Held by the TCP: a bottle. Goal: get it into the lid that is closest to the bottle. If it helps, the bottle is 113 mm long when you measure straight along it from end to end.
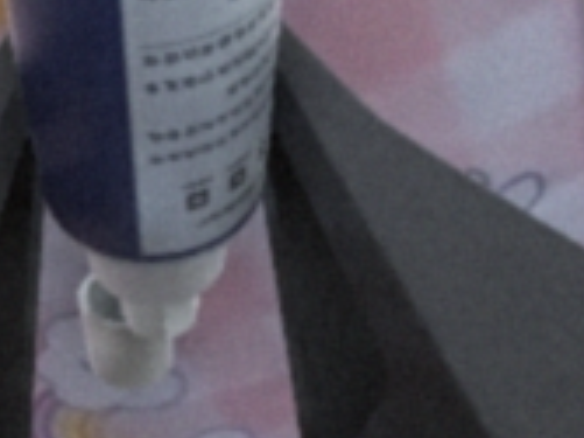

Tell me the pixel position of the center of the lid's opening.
(126, 293)

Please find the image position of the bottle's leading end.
(160, 309)

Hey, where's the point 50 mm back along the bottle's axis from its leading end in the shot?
(151, 140)

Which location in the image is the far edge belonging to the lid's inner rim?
(125, 267)

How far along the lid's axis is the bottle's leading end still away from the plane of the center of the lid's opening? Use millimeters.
4.7 mm

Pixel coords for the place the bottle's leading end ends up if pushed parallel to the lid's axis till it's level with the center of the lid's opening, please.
(161, 324)

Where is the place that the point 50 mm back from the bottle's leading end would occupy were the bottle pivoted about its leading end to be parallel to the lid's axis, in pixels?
(151, 87)

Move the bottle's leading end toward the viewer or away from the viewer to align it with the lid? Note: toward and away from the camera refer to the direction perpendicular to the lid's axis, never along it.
Away

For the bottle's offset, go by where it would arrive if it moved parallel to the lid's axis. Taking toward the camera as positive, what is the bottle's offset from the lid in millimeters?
9.0 mm

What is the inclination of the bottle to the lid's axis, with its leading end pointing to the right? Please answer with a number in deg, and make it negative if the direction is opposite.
1

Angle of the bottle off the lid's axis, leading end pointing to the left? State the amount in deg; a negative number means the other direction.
-1

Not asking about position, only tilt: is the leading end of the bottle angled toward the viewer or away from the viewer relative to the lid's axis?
Away

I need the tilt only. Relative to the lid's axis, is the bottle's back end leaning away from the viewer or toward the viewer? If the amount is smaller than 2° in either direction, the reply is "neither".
Toward

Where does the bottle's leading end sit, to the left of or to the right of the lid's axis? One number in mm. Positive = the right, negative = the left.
6.2
